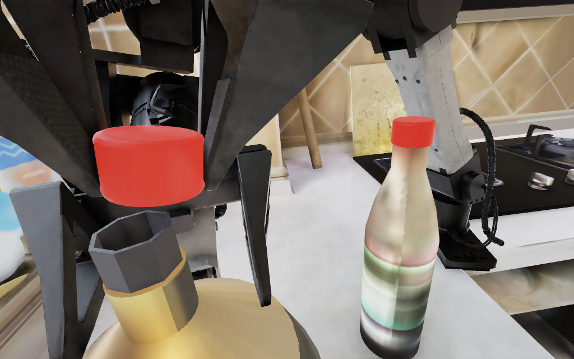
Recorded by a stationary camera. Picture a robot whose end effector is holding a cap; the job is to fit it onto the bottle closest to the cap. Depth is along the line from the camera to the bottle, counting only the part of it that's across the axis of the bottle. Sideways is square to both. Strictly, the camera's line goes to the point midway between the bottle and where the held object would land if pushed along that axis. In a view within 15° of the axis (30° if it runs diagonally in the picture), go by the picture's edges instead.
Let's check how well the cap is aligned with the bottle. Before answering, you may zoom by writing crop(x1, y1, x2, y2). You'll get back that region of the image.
crop(50, 70, 320, 340)
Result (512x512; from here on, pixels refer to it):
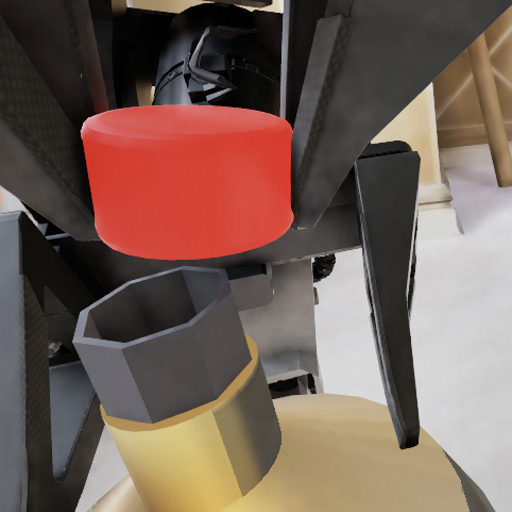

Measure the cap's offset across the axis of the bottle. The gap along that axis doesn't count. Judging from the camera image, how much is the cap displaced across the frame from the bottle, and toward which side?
10.9 mm toward the right

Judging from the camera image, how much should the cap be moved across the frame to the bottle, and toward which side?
10.9 mm toward the left

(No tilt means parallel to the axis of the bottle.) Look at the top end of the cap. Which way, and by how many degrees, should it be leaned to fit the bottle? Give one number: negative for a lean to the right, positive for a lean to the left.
+10°

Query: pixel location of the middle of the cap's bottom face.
(203, 226)

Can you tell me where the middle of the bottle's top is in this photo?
(157, 301)

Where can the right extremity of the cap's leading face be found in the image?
(289, 216)

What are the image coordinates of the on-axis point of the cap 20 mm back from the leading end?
(195, 117)

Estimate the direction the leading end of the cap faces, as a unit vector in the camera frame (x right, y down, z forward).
[-0.09, 0.94, 0.32]

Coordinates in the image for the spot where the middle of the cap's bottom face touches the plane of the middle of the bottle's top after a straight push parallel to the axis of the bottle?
(220, 281)

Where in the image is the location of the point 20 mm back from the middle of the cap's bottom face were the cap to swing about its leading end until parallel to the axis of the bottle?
(171, 119)
